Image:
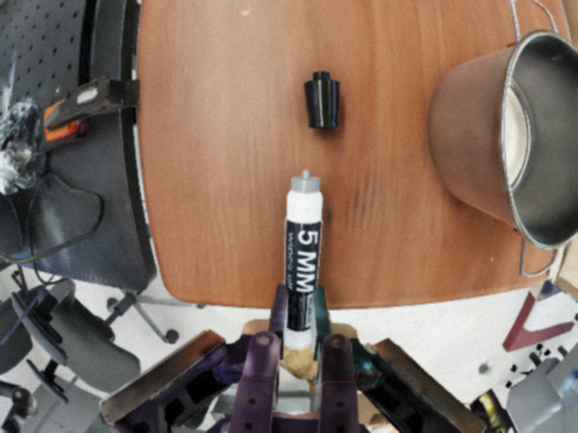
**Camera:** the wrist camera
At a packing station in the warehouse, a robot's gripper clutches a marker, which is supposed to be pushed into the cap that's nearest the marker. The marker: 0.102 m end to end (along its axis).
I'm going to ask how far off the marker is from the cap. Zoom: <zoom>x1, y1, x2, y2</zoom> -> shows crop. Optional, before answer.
<zoom>200, 90, 370, 260</zoom>
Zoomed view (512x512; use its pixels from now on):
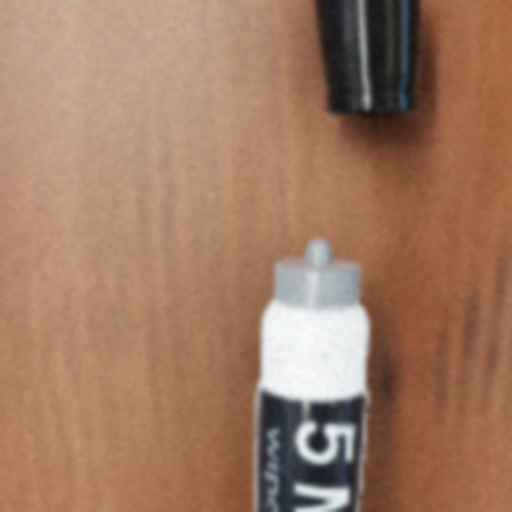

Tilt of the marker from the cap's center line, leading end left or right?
right

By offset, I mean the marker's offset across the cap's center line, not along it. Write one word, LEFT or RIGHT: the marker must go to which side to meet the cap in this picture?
RIGHT

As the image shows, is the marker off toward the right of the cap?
No
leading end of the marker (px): (319, 238)
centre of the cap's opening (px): (372, 112)
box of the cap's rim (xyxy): [330, 111, 413, 114]
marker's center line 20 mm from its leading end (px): (314, 365)
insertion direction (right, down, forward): [-0.05, -0.95, -0.31]
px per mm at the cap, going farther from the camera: 0.3
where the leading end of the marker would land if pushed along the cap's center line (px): (314, 111)
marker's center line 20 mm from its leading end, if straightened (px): (323, 365)
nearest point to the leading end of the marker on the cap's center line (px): (375, 226)
